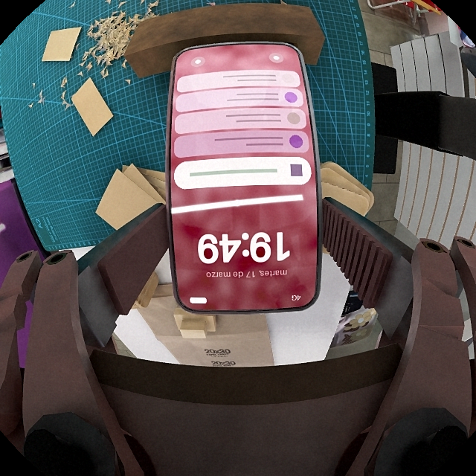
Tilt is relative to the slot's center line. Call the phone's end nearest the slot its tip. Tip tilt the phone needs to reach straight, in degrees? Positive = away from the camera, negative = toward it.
+8°
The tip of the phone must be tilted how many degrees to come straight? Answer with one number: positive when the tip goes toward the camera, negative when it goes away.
-8°
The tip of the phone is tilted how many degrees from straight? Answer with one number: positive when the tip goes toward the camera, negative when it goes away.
+8°
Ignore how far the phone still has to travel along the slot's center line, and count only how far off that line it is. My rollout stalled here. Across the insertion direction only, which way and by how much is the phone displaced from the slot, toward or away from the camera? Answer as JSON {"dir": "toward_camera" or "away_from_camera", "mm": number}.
{"dir": "toward_camera", "mm": 8.9}
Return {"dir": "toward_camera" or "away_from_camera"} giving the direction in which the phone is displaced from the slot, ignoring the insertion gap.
{"dir": "toward_camera"}
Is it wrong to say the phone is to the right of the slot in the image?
Yes
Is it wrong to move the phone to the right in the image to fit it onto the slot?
No
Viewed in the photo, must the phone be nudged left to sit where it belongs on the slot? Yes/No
No
